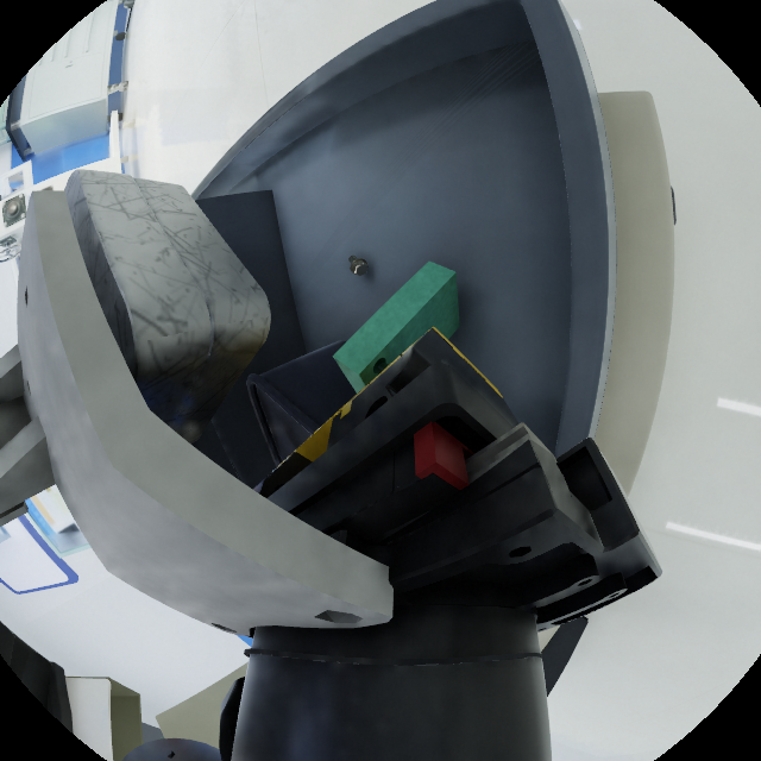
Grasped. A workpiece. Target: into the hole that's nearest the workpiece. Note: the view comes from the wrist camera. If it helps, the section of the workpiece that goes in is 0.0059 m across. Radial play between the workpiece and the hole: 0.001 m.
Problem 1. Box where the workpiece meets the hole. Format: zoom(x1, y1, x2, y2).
zoom(320, 320, 440, 440)
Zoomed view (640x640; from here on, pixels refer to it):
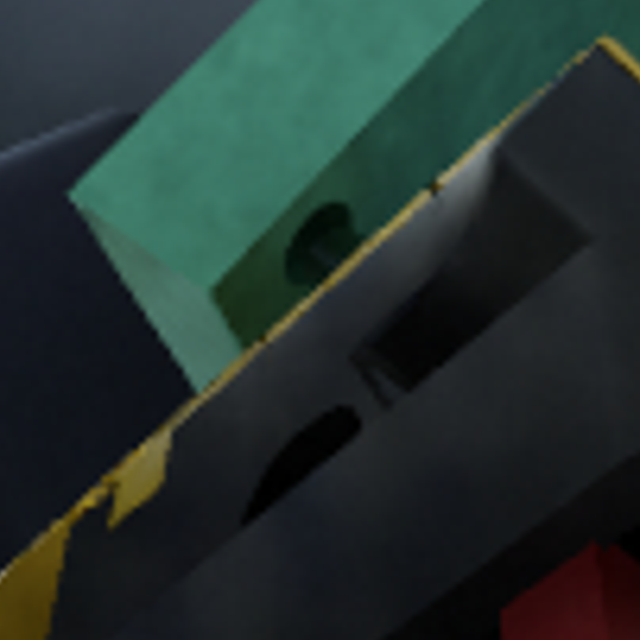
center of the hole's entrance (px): [318, 244]
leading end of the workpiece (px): [332, 258]
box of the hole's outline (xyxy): [284, 201, 352, 287]
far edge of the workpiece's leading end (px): [351, 271]
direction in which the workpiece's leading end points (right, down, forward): [-0.63, -0.46, 0.63]
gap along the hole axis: 1 mm
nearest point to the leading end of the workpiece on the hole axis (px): [325, 248]
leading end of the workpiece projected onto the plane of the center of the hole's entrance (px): [325, 254]
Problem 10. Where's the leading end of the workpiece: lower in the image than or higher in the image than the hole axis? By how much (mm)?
0 mm
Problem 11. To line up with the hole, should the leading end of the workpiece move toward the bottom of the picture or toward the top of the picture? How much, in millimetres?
0 mm
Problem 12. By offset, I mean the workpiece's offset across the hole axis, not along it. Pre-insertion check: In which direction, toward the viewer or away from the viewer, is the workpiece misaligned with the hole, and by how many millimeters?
Away from the viewer, 2 mm
